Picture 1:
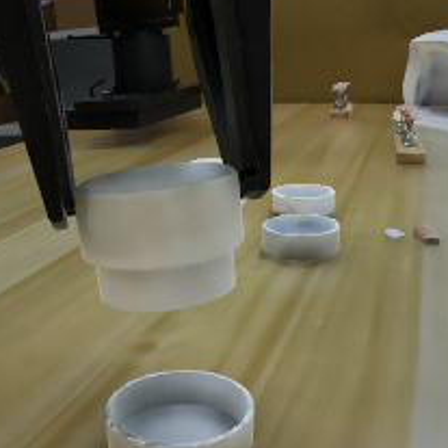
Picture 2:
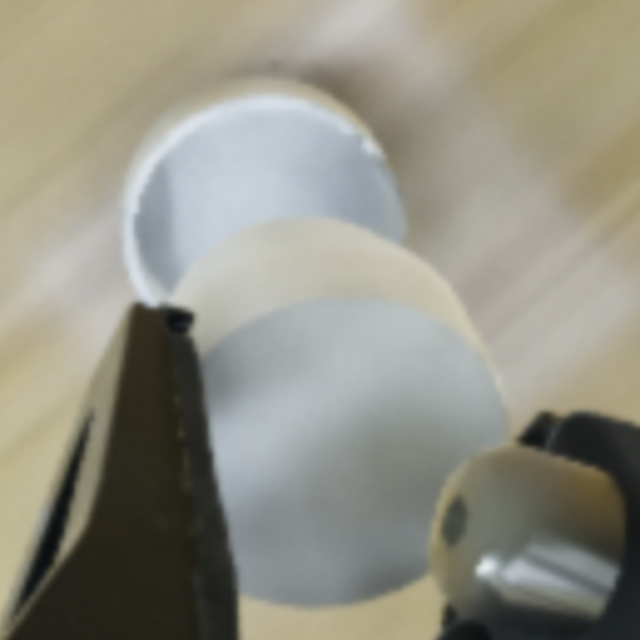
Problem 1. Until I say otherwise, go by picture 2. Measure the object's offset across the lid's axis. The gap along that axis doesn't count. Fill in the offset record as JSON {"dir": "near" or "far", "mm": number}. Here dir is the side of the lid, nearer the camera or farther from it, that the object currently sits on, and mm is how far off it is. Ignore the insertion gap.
{"dir": "far", "mm": 3}

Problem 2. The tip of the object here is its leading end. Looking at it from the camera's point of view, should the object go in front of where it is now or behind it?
front

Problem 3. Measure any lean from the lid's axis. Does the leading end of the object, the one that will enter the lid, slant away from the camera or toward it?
toward

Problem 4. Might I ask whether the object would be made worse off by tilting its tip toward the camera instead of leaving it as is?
Yes

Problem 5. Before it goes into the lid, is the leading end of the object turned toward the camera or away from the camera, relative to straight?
toward
